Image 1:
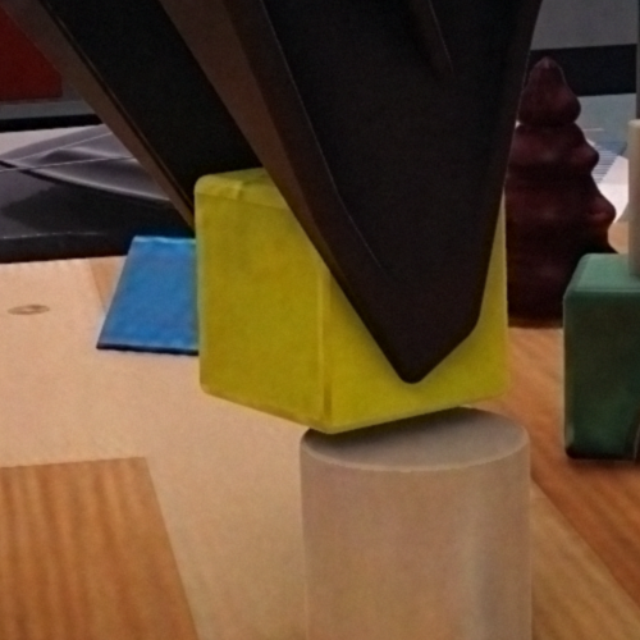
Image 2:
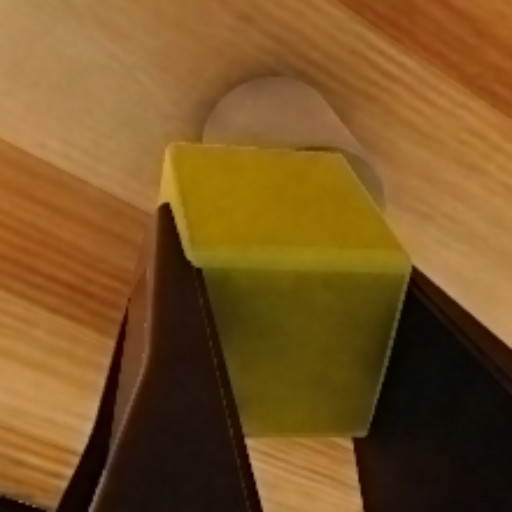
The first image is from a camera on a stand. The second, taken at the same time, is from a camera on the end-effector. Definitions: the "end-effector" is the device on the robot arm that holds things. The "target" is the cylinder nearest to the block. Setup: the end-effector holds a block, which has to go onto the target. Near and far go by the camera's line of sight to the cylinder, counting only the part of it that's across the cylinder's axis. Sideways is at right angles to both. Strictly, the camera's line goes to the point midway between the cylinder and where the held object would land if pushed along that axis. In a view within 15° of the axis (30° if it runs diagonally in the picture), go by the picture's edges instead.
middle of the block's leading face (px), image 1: (352, 396)
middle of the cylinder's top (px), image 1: (413, 432)
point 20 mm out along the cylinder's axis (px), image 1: (409, 277)
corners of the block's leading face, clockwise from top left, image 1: (197, 395), (376, 359), (512, 396), (325, 437)
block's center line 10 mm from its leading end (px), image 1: (350, 321)
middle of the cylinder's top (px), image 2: (310, 218)
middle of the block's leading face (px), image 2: (241, 224)
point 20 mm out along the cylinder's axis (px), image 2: (352, 297)
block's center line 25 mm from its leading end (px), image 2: (278, 333)
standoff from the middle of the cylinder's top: 2.2 mm
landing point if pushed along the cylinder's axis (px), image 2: (239, 216)
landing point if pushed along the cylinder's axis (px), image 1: (353, 412)

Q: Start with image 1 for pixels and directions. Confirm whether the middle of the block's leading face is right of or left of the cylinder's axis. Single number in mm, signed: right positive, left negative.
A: -7.6

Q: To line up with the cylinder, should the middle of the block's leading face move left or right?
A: right

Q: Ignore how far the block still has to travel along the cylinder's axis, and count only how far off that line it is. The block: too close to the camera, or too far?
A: Too far

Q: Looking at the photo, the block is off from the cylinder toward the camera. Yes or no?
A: No

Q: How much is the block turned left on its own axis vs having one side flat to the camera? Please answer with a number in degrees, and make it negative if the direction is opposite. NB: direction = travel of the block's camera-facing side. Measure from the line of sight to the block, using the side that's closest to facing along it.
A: -35.5

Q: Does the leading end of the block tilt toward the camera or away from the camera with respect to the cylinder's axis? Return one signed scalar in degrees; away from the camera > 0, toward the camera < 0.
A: -1.3

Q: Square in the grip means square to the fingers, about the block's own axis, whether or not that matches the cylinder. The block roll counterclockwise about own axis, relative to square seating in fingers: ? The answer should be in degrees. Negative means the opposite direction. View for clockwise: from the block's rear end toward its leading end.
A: 5.1

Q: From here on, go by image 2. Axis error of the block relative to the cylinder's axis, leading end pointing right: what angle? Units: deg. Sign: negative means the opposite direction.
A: 0.7

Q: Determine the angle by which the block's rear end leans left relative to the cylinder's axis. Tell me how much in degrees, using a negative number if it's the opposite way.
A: 0.7
